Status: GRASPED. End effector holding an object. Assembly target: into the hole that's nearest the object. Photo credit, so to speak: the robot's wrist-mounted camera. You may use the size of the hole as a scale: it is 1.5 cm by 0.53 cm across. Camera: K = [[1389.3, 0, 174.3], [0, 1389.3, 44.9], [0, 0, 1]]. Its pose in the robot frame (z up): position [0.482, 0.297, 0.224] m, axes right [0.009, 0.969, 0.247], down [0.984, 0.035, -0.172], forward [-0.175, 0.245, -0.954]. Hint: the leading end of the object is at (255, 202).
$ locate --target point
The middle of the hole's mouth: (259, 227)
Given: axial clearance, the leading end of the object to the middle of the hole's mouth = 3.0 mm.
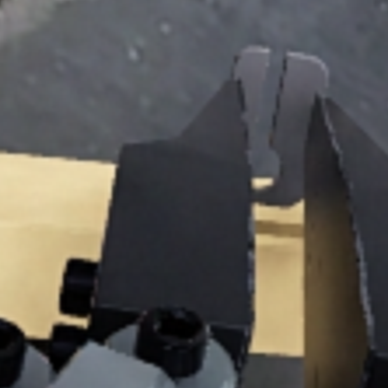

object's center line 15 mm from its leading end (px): (278, 85)
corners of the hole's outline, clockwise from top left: (194, 214), (311, 225), (324, 240), (204, 229)
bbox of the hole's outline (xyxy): [194, 214, 324, 240]
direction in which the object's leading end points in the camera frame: [-0.16, 0.95, 0.26]
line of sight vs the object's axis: 69°
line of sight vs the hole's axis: 72°
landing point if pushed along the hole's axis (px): (251, 226)
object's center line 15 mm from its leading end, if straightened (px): (277, 82)
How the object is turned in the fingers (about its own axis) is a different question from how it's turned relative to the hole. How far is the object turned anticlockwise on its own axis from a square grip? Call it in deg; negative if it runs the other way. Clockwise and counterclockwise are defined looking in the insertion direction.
0
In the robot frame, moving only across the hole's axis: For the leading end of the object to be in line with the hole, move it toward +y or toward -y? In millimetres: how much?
+y, 1.0 mm
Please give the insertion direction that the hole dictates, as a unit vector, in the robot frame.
[0.92, -0.08, -0.39]
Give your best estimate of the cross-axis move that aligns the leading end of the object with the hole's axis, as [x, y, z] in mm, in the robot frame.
[0.1, 1.0, 0.1]
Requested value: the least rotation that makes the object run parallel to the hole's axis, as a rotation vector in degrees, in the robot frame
[-1, -4, -1]
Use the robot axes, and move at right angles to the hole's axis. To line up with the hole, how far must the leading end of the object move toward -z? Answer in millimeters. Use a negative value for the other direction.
-0.1
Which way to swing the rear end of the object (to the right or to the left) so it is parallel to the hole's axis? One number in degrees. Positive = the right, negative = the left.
-1
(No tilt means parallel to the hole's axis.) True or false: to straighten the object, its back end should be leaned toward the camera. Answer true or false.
false
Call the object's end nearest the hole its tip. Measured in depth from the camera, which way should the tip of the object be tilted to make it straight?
Toward the camera
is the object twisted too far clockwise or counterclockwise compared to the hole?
clockwise
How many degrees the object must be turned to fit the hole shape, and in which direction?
12° counterclockwise
